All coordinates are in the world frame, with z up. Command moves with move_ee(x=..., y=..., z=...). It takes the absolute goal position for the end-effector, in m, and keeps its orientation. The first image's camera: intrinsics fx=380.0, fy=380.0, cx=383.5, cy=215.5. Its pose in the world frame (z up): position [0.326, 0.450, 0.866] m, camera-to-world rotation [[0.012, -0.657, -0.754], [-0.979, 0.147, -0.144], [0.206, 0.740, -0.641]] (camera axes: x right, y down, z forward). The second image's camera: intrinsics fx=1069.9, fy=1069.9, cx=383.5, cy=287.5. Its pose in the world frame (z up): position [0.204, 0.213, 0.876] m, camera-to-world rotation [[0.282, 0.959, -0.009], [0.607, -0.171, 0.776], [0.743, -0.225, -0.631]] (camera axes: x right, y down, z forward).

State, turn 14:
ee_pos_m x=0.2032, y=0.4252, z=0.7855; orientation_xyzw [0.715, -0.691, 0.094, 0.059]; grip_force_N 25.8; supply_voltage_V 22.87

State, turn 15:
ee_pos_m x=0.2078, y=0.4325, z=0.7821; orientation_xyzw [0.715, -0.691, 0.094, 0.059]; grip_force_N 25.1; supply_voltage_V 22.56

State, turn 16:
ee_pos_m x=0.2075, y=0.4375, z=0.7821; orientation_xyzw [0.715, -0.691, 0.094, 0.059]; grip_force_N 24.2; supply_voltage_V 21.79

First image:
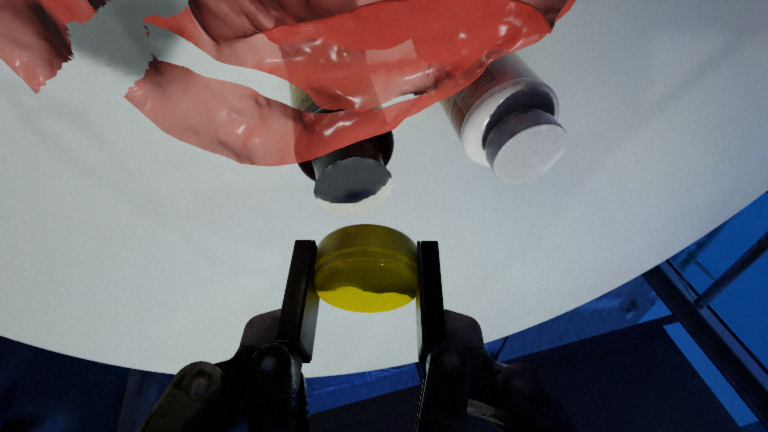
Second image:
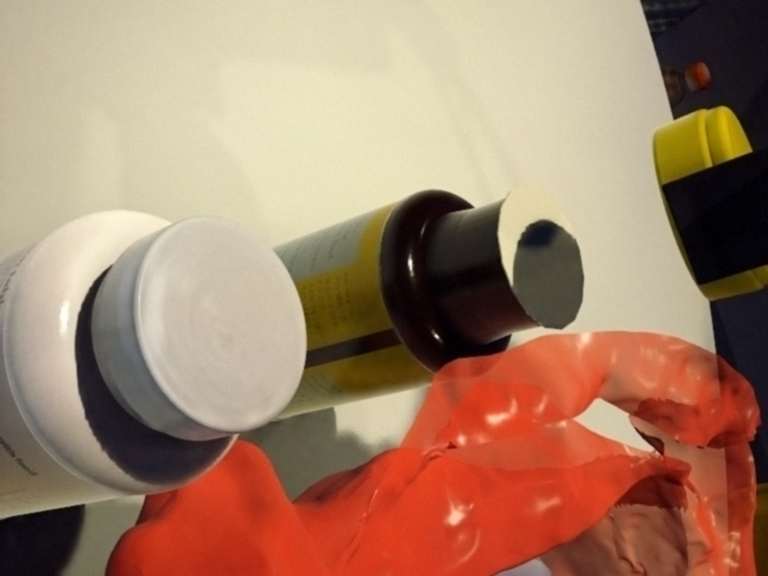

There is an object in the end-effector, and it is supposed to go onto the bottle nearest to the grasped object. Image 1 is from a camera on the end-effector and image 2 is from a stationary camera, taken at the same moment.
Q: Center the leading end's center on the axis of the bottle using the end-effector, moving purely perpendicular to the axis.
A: move_ee(x=0.2078, y=0.4372, z=0.7821)
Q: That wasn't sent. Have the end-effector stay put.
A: move_ee(x=0.2075, y=0.4375, z=0.7821)
